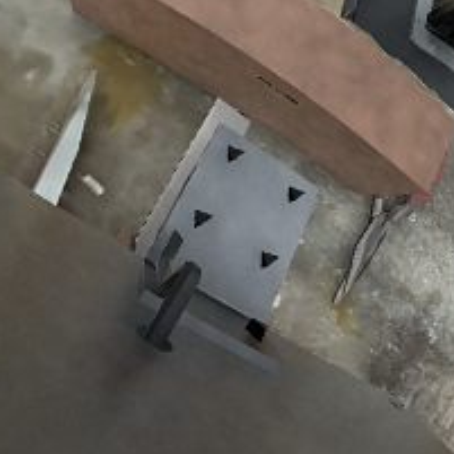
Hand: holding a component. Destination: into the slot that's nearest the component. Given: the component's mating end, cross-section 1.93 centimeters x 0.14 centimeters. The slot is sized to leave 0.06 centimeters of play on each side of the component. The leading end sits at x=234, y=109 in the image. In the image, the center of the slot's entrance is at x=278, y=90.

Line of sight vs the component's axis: 73.9°
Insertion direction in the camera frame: [0.52, -0.85, 0.01]
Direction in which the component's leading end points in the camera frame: [0.52, -0.85, -0.02]
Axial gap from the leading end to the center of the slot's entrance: 16.7 mm
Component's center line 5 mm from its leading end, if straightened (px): x=228, y=119
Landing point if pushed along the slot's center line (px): x=253, y=78
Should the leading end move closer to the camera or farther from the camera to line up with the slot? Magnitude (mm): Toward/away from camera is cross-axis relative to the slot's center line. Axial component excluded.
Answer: Can't tell exactly from this view: probably between 8.0 mm closer and 3.0 mm farther. A closer look or another angle would help.
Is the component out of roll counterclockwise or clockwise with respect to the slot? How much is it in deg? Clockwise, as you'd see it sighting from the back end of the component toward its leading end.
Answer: Clockwise, 17.7°
